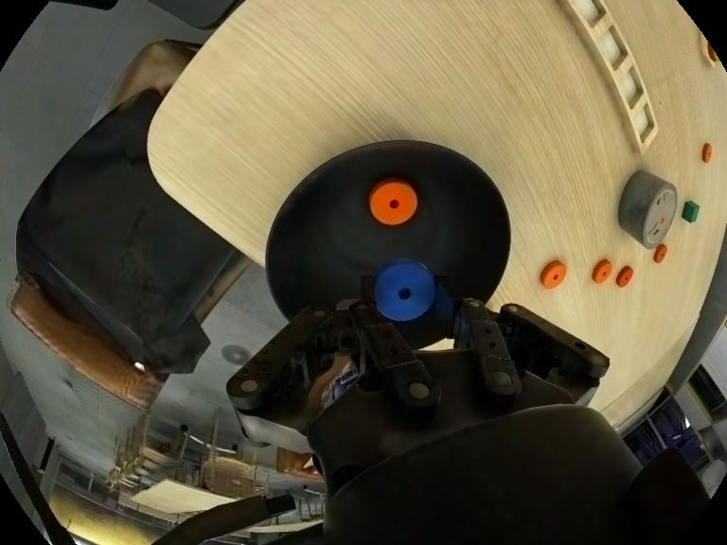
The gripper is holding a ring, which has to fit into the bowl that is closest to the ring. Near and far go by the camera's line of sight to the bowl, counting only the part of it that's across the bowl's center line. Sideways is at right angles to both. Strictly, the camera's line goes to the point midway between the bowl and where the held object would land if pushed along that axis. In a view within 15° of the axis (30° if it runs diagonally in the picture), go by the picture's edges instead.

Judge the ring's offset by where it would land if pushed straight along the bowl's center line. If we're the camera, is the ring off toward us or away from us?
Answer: toward us

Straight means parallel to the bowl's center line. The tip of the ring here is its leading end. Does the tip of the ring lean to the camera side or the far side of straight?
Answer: It leans to the far side, by 13°.

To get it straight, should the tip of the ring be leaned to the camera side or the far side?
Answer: Lean it 13° to the camera side.

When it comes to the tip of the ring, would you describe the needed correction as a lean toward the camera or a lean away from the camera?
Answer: Toward
